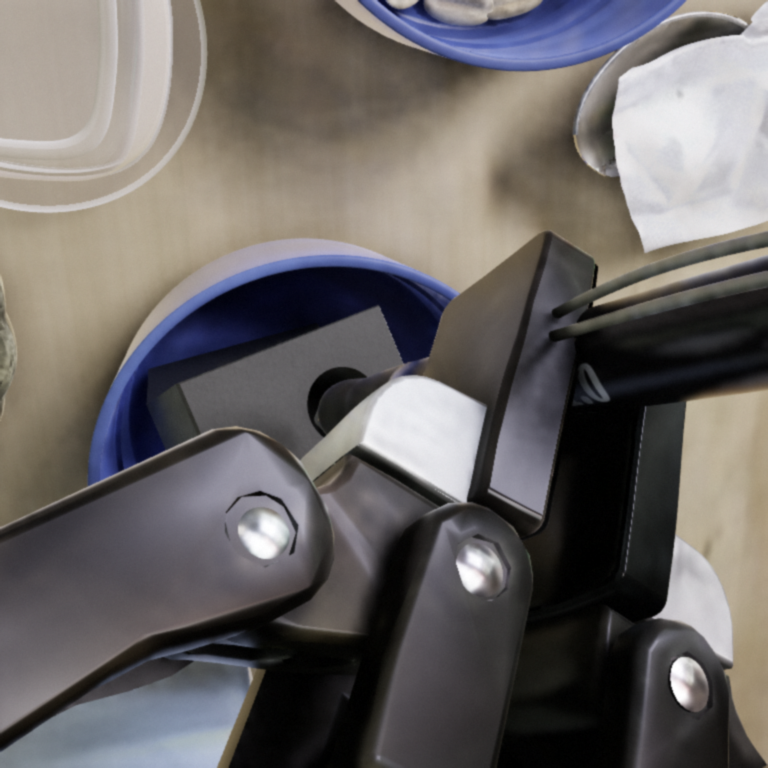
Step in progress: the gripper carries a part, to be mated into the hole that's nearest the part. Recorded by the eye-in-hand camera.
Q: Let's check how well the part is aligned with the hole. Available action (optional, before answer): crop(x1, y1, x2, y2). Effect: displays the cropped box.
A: crop(160, 280, 450, 570)
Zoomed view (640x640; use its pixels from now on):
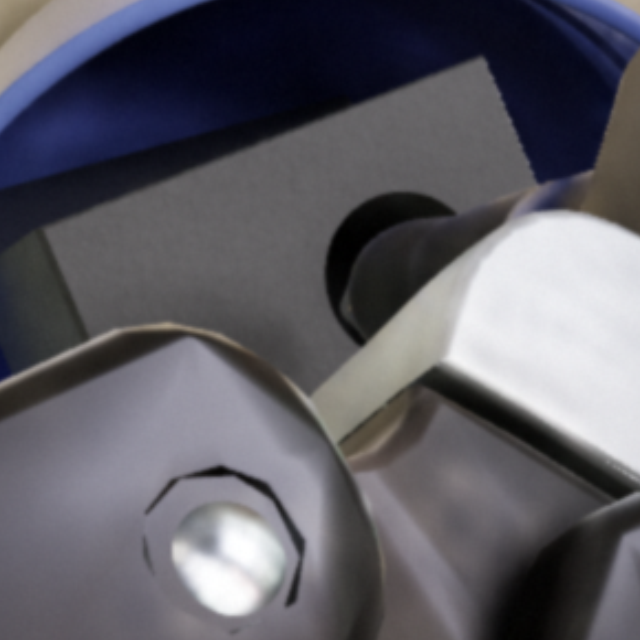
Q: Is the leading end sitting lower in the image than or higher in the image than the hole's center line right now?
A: lower
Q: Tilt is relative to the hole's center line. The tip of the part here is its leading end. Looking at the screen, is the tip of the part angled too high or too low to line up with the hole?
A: Too high
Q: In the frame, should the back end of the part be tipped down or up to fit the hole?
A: up
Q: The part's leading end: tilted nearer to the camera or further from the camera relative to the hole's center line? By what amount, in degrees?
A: 1.1 degrees further
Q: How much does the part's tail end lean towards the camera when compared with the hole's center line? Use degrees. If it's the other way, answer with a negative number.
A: 1.1
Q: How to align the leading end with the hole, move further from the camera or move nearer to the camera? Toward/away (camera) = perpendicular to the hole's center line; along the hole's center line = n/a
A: further
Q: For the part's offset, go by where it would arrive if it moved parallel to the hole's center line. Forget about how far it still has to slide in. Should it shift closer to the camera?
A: No
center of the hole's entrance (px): (407, 277)
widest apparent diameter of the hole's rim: 173 px
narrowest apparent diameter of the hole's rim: 160 px
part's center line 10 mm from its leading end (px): (392, 299)
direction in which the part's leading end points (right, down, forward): [-0.39, 0.11, 0.91]
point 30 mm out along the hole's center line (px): (536, 236)
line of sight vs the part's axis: 19.6 degrees
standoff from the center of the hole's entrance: 10 mm
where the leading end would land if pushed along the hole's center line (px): (317, 318)
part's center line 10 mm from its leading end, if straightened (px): (393, 295)
